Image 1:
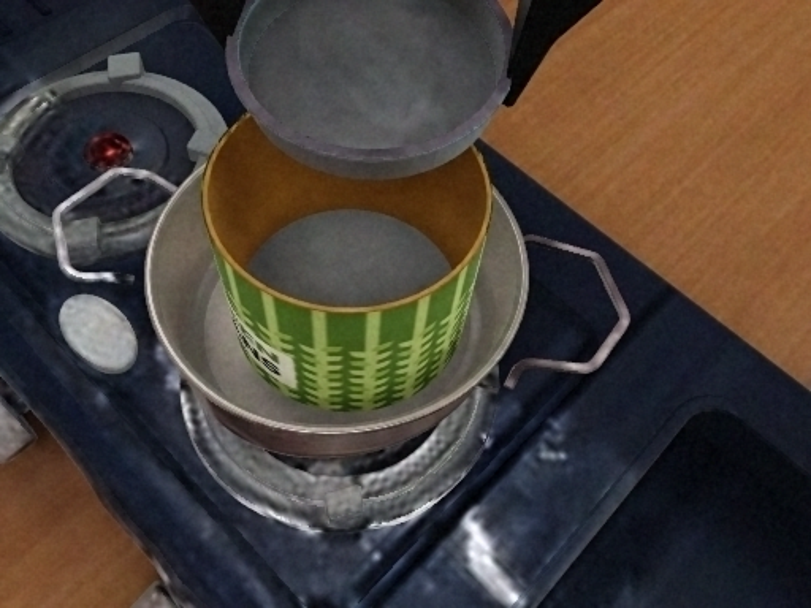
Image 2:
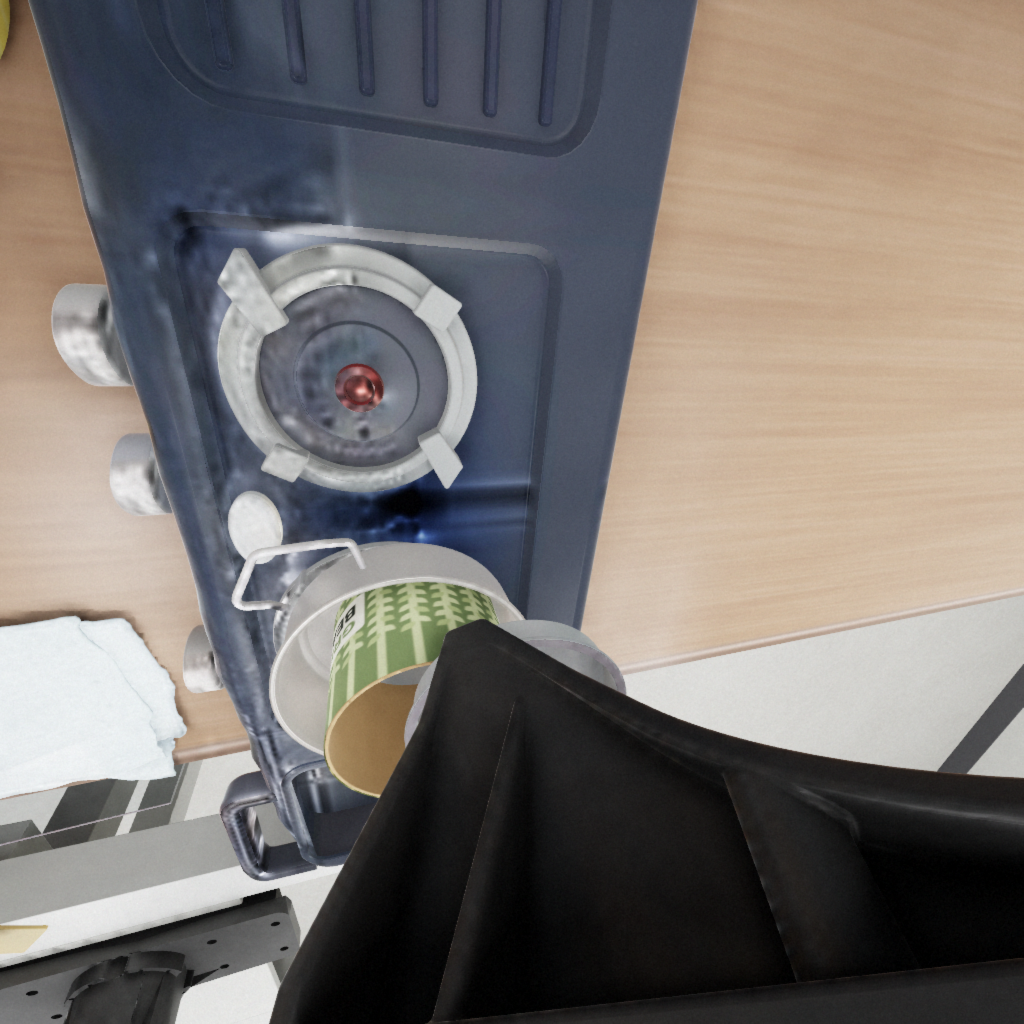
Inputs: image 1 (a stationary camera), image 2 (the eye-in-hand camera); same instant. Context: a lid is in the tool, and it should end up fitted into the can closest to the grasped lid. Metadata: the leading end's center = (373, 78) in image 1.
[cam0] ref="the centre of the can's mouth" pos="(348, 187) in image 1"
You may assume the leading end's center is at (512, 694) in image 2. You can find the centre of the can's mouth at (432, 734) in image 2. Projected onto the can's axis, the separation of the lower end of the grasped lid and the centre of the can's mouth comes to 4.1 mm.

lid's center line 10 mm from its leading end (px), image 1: (372, 45)
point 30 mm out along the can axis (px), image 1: (349, 84)
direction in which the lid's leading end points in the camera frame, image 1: [-0.03, 0.46, 0.89]
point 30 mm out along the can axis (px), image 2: (446, 836)
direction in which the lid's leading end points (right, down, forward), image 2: [-0.21, -0.48, 0.85]
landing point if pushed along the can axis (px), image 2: (509, 683)
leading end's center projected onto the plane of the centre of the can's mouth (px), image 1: (372, 91)
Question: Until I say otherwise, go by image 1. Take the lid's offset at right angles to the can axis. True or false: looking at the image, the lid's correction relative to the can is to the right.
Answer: False
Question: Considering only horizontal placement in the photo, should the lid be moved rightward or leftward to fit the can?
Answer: It should be moved leftward.
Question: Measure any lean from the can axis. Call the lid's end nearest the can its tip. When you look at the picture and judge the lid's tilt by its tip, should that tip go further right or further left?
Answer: The tip should go further left.
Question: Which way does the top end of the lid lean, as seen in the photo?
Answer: Left
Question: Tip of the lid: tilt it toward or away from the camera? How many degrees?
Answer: Toward, 2.7°
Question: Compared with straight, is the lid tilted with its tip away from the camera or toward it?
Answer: It's tilted with its tip away from the camera.
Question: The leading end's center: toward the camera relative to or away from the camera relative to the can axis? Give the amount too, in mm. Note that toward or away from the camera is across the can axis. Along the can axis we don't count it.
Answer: away, 28.9 mm
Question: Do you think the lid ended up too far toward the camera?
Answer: No
